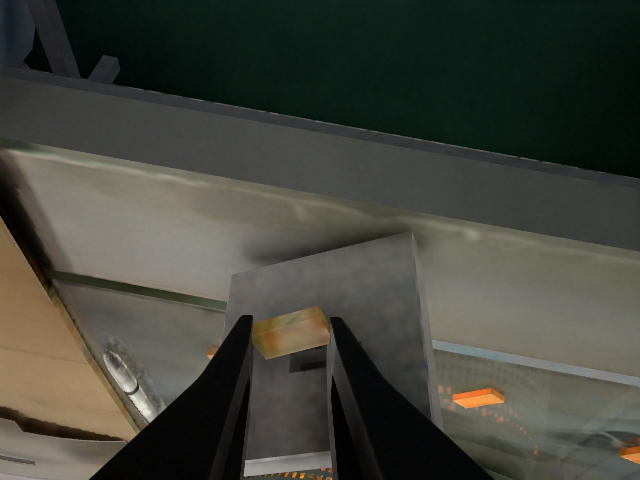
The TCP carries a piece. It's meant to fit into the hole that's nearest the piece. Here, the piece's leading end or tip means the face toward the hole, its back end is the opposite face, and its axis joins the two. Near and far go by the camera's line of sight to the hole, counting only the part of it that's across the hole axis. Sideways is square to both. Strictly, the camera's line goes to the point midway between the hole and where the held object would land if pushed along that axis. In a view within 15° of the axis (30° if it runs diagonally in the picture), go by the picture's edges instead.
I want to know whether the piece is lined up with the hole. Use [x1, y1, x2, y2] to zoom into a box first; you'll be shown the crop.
[240, 290, 380, 430]
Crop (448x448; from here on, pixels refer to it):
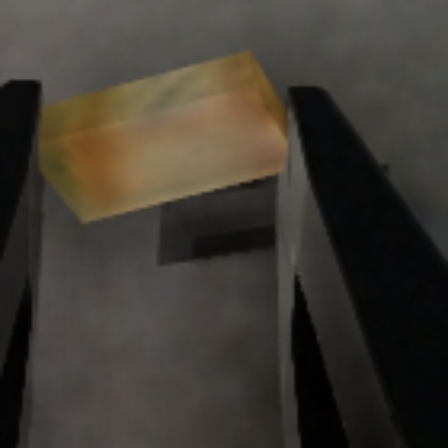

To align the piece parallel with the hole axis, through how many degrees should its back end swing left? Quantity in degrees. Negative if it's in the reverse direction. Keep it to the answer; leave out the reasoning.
5

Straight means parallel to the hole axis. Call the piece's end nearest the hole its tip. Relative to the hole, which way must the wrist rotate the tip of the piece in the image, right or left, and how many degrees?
Right, 5 degrees

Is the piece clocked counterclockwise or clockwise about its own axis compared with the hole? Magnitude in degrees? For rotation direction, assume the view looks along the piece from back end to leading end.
Counterclockwise, 7 deg

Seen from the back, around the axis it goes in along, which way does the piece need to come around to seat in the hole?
Clockwise

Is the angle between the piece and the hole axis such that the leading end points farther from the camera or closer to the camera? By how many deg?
0 deg

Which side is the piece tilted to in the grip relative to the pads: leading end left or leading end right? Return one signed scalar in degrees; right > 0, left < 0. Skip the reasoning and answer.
23

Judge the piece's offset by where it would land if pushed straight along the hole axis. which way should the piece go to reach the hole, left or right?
right

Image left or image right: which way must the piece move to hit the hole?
Image right

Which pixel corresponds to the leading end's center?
[190, 177]

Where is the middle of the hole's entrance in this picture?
[271, 215]

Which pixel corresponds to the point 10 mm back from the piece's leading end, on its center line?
[144, 113]

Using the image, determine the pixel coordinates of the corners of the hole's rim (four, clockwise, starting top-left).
[160, 205], [388, 163], [390, 227], [157, 266]

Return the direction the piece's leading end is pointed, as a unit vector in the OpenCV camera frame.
[0.33, 0.64, 0.69]

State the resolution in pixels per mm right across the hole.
11.5

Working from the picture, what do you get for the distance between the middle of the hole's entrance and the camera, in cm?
15.1 cm

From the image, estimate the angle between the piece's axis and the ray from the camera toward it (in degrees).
38 deg

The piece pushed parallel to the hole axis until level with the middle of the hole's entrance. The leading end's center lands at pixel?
[247, 239]

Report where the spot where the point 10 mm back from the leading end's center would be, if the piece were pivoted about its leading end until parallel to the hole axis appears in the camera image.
[137, 120]

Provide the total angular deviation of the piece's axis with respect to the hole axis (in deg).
5 deg
